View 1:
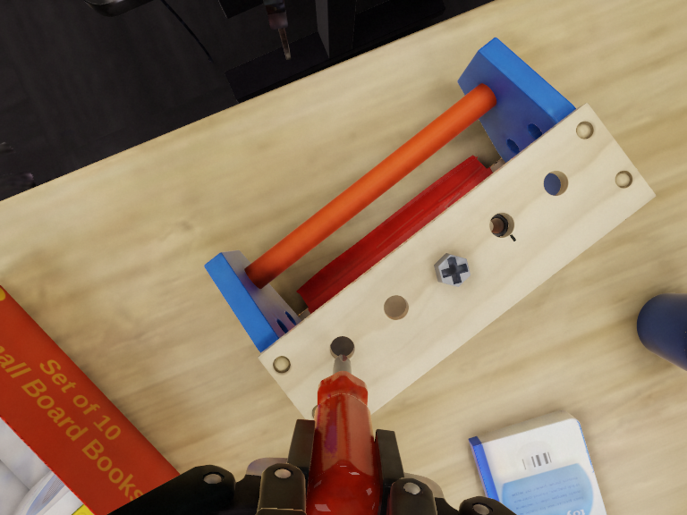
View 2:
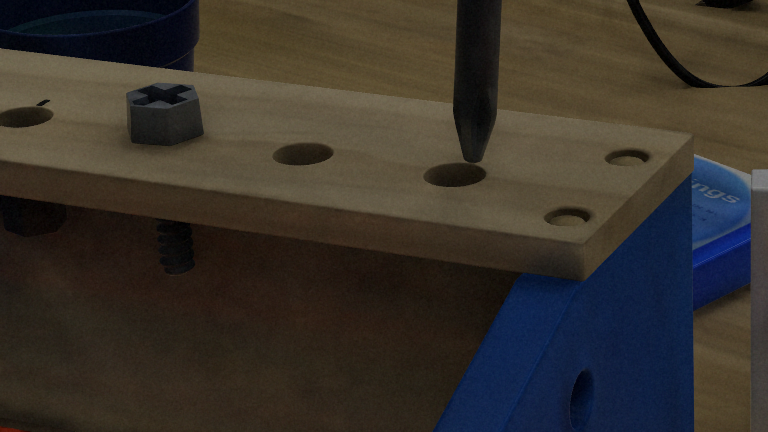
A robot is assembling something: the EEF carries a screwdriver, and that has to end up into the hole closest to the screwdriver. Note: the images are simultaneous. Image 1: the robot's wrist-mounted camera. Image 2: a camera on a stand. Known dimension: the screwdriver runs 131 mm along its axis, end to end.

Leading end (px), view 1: (342, 357)
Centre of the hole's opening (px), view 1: (342, 348)
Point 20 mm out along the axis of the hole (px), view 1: (342, 357)
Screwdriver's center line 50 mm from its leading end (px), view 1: (342, 393)
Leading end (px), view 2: (472, 161)
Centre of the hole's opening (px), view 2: (454, 174)
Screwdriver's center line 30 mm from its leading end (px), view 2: (477, 39)
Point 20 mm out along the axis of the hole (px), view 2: (450, 94)
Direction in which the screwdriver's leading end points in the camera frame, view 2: [-0.03, 0.93, 0.36]
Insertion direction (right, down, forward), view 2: [0.05, 0.92, 0.39]
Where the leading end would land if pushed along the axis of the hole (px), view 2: (473, 170)
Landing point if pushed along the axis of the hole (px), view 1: (342, 356)
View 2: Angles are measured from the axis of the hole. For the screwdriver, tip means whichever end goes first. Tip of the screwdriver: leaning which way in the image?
Left
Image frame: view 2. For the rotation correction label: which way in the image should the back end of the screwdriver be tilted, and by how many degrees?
Left, 5°
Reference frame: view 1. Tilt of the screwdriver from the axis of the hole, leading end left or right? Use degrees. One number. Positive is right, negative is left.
0
